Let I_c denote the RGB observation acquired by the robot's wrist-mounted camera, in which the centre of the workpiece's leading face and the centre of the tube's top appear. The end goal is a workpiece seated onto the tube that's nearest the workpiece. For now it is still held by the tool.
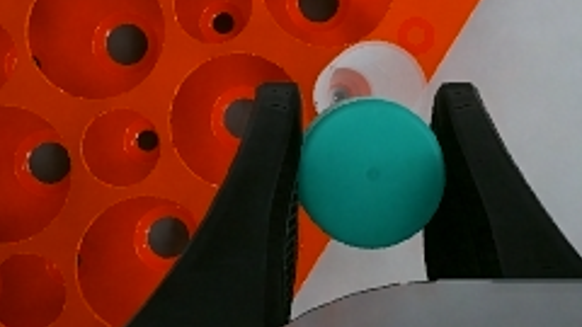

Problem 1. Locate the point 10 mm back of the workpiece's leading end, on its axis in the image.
(371, 174)
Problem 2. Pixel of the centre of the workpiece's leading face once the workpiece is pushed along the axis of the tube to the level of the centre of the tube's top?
(357, 163)
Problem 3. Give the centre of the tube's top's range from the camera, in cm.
17.2 cm
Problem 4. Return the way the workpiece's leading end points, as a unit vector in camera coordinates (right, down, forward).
[-0.04, 0.06, 1.00]
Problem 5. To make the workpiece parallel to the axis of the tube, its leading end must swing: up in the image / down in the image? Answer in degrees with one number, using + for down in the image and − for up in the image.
0
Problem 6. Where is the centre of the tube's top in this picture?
(375, 92)
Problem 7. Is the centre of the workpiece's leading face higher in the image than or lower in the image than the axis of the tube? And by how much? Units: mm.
Lower, 11.4 mm
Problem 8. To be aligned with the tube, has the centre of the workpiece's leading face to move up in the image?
Yes
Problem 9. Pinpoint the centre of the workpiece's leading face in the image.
(366, 170)
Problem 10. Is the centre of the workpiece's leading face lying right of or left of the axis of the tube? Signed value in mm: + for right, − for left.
-3.0
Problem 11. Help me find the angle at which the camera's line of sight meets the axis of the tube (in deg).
6°
